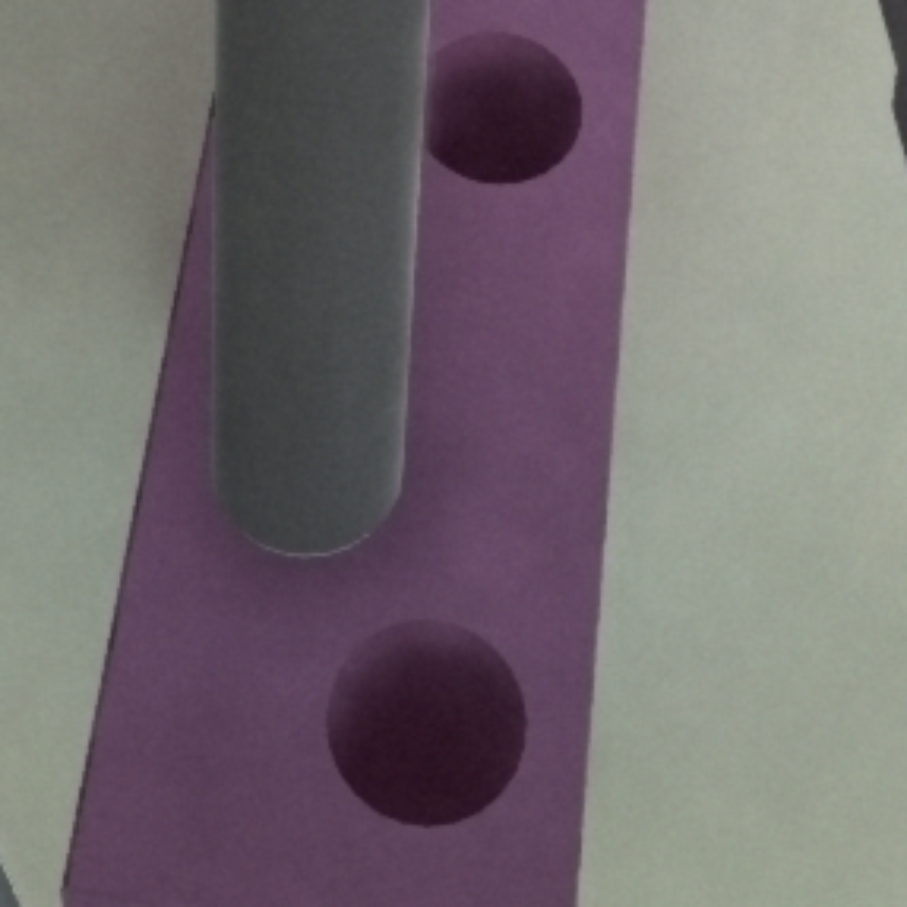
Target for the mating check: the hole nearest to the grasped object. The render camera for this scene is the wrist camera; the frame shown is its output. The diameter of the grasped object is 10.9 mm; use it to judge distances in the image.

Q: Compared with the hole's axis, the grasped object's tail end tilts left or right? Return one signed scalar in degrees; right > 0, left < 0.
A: -1
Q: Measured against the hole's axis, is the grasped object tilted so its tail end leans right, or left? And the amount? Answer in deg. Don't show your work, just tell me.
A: 1° left
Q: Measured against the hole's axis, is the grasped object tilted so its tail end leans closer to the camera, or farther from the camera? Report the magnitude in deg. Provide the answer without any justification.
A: 14° farther
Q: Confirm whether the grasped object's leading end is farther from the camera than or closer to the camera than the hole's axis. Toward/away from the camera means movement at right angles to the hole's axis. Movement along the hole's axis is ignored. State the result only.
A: Farther
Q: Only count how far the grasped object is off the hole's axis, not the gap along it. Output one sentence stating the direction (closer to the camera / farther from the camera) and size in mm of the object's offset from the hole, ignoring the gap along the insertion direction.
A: The object is 3.8 mm farther from the camera.
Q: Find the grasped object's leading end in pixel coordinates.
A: [306, 488]
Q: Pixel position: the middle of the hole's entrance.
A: [426, 720]
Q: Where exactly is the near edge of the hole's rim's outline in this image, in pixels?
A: [419, 826]
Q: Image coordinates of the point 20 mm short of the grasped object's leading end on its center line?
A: [314, 245]
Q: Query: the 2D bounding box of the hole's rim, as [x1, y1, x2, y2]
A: [325, 618, 527, 827]
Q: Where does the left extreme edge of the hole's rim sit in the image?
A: [326, 711]
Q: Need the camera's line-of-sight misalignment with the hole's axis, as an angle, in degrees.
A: 20
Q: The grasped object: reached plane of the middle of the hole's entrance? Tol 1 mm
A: No
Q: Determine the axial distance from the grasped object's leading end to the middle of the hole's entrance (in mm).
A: 23.1
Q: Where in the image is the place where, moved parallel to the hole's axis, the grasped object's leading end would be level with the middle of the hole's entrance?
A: [299, 645]
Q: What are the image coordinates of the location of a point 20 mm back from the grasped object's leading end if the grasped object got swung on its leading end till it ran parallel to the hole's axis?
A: [312, 326]
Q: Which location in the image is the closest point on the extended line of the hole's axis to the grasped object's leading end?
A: [445, 568]
